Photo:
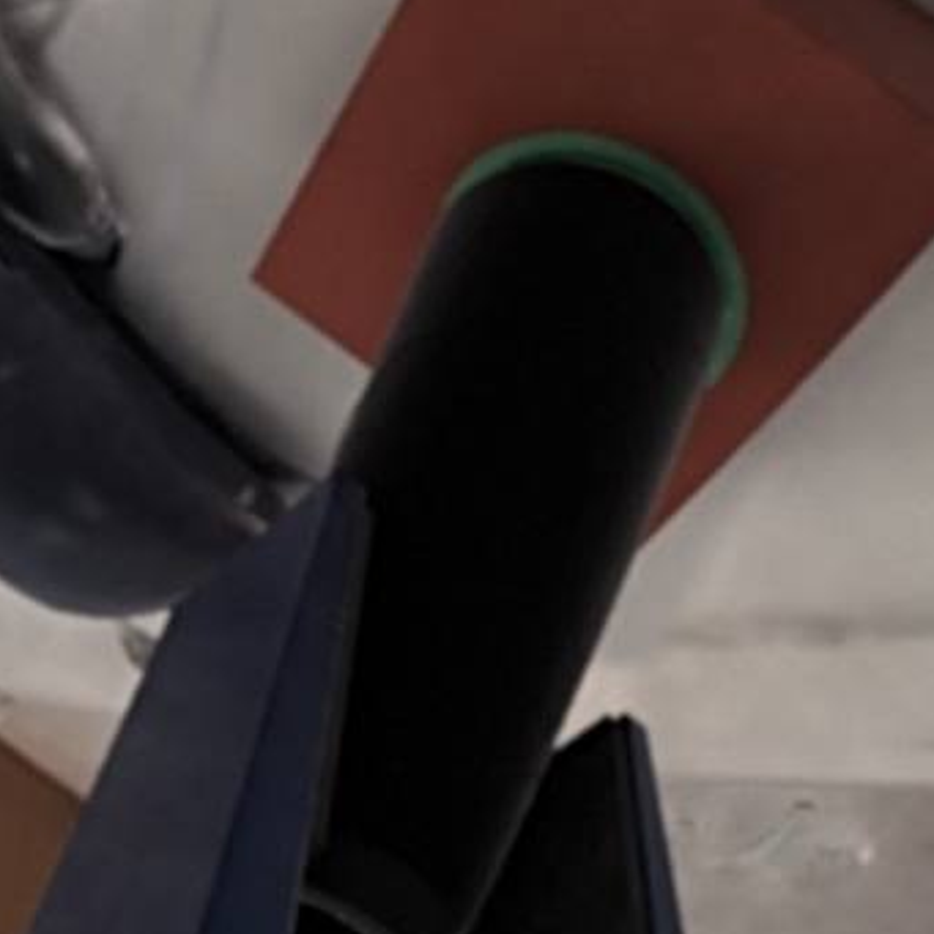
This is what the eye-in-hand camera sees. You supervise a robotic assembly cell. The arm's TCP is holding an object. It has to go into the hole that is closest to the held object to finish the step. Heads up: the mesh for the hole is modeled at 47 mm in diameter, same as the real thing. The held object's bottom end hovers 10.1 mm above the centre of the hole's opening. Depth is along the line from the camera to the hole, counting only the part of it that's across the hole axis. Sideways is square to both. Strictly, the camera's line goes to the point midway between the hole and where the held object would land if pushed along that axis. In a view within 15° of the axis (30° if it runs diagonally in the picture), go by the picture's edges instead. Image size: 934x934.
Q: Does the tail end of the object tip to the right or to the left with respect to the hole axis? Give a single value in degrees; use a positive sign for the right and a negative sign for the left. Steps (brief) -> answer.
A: Leading end at (579, 278)
50 mm back along its center line: (485, 503)
If it were straight, that would be at (444, 478)
The difference has a component of 48.2 px to the right
At about 8.08 px/mm, that's 48.2 / 8.08 = 6.0 mm
Its tail end leans asin(6.0 / 50) = 7° that way, so its leading end points to the left
So: 7
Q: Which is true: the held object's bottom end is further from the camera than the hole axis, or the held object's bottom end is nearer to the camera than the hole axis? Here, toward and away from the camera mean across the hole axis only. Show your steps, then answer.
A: Leading end at (579, 278), hole at (586, 284)
Gap along the axis ≈ 10.1 mm
Pushed straight in, it lands at (600, 246)
Its miss has a component of 39.7 px nearer to the camera
Scale that way ≈ 5.15 px/mm
Offset = 39.7 / 5.15 = 7.7 mm
So: Nearer
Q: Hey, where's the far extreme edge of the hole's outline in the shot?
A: (524, 378)
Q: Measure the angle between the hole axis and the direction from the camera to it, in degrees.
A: 37°
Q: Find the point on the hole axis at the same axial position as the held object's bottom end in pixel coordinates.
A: (564, 317)
